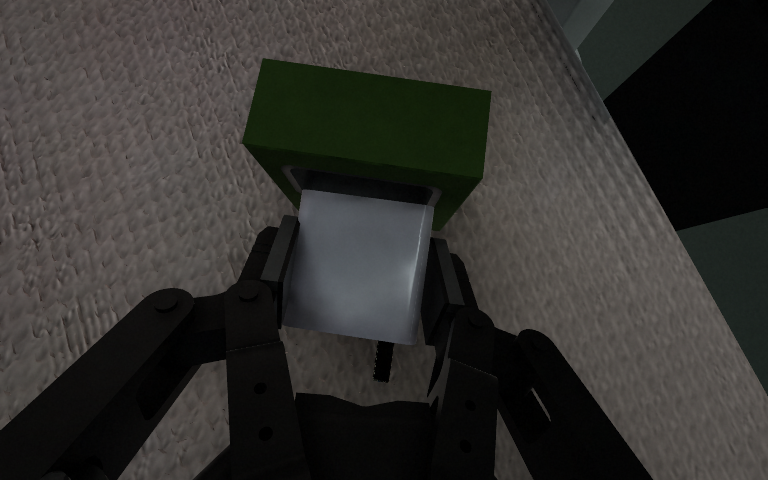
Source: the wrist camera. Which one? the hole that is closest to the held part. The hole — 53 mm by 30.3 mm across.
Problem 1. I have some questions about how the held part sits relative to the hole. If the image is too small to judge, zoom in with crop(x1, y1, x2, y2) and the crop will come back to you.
crop(210, 100, 570, 460)
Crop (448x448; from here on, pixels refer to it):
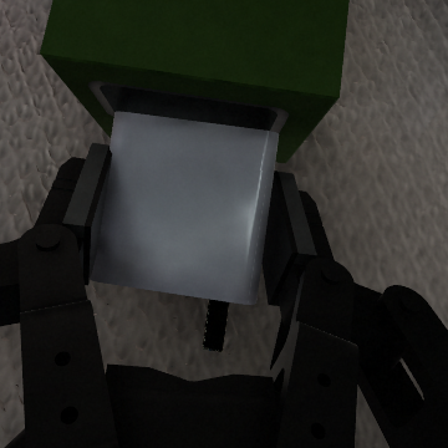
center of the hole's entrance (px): (189, 114)
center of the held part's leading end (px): (198, 128)
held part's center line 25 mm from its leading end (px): (187, 206)
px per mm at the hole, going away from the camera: 1.0
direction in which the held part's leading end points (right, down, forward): [0.14, -0.99, 0.05]
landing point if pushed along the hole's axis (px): (200, 115)
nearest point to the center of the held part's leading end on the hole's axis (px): (187, 126)
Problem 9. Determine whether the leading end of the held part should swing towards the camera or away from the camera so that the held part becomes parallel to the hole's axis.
away
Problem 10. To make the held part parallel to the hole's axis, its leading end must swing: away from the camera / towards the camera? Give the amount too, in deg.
8.4° away
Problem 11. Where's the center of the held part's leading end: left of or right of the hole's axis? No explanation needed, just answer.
right
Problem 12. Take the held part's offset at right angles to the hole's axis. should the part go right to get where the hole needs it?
no
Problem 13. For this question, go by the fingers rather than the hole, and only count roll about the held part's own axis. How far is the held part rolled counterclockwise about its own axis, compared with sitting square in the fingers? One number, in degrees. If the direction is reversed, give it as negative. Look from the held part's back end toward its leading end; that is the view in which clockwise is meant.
11.3
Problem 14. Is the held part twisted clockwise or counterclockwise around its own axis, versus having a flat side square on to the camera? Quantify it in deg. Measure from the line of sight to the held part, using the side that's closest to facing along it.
6.0° counterclockwise
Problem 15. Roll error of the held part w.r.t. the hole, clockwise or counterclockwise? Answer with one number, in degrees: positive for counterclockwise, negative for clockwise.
2.2
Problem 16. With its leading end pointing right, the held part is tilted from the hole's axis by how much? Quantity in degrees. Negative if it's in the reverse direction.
-1.3
